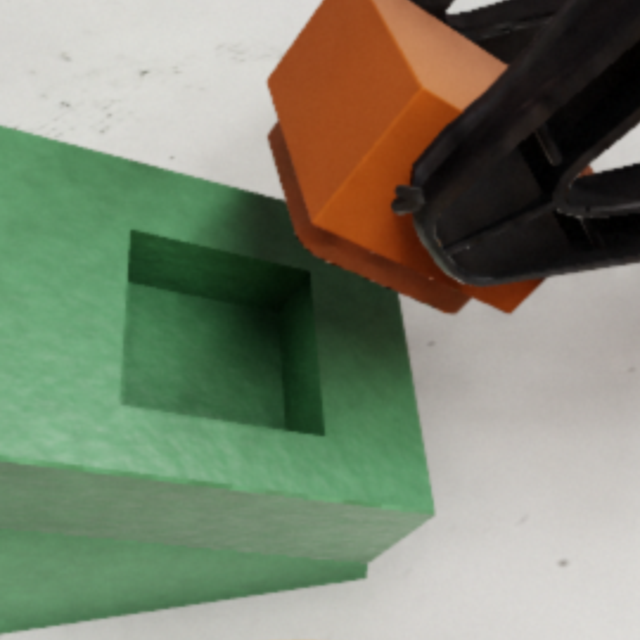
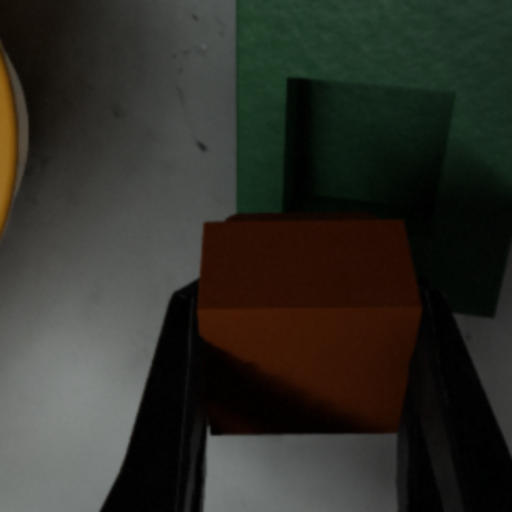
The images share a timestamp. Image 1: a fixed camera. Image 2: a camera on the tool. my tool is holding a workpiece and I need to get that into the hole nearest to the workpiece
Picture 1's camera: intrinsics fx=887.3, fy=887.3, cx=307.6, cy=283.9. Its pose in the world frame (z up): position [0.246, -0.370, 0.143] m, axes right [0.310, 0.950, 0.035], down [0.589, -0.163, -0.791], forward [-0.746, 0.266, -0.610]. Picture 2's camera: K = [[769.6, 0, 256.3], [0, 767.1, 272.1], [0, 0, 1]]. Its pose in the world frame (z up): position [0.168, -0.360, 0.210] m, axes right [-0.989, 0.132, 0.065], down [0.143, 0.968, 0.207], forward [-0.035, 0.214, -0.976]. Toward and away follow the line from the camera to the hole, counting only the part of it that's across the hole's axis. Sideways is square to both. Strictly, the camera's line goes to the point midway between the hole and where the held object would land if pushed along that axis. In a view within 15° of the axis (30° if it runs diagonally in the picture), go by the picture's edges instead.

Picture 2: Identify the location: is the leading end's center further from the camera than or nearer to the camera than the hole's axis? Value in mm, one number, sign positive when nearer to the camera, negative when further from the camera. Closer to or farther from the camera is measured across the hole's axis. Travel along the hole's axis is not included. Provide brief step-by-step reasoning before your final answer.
Picture 2: leading end at [299, 268], hole at [362, 161]
Picture 1: leading end at [360, 222], hole at [225, 330]
Let g be the gap along the axis, d the offset away from picture 2's camera, and s the offset to the right in picture 2
s ≈ -5.5 mm
In picture 2 it looks 20.8 mm out along the axis: 0.42 g + 0.91 d + 0.03 s = 20.8
In picture 1 it looks 21.8 mm out along the axis: 0.64 g + 0.24 d + 0.73 s = 21.8
Solving: g = 38.3 mm, d = 5.3 mm
Final answer: -5.3
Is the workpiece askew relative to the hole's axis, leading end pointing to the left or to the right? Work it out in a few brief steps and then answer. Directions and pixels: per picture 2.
Leading end at [299, 268]
20 mm back along its center line: [305, 356]
If it were straight, that would be at [276, 336]
The difference has a component of 33.1 px to the right
At about 6.39 px/mm, that's 33.1 / 6.39 = 5.2 mm
Its back end leans asin(5.2 / 20) = 15° that way, so its leading end points to the left
Final answer: Left
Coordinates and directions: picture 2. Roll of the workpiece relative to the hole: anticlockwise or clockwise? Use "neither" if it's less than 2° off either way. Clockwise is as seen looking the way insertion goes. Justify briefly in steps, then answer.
Across its leading end, its midline runs from [224, 269] to [375, 267]
Matched to the hole, that would run from [224, 268] to [375, 267]
So it's rolled about 0°
Final answer: neither
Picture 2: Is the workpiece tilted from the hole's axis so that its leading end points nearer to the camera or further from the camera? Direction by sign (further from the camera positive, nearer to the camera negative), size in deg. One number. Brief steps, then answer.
Leading end at [299, 268]
20 mm back along its center line: [305, 356]
If it were straight, that would be at [276, 336]
The difference has a component of 15.1 px further from the camera
At about 4.91 px/mm, that's 15.1 / 4.91 = 3.1 mm
Its back end leans asin(3.1 / 20) = 9° that way, so its leading end points nearer to the camera
Final answer: -9
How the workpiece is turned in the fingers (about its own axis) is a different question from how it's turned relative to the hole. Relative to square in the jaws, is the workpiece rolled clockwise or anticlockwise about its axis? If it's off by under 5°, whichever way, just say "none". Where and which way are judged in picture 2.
none
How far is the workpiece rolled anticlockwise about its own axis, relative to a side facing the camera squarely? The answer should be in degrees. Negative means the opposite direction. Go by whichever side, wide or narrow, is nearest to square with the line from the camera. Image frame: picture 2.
-4
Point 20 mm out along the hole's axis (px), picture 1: [273, 259]
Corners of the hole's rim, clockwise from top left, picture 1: [130, 229], [309, 271], [325, 436], [119, 404]
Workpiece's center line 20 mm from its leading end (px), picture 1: [458, 106]
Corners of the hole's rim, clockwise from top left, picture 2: [286, 76], [455, 92], [431, 239], [281, 220]
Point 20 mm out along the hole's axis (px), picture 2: [350, 204]
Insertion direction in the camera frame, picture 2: [0.22, -0.53, 0.82]
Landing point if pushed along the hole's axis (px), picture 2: [331, 175]
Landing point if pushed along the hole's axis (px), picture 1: [249, 367]
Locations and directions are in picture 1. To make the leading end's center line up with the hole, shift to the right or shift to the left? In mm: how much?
Left, 6.7 mm
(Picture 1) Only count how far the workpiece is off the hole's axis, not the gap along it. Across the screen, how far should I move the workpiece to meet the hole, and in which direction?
6.7 mm to the left
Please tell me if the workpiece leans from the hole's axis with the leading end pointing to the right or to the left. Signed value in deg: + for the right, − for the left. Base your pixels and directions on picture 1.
-3
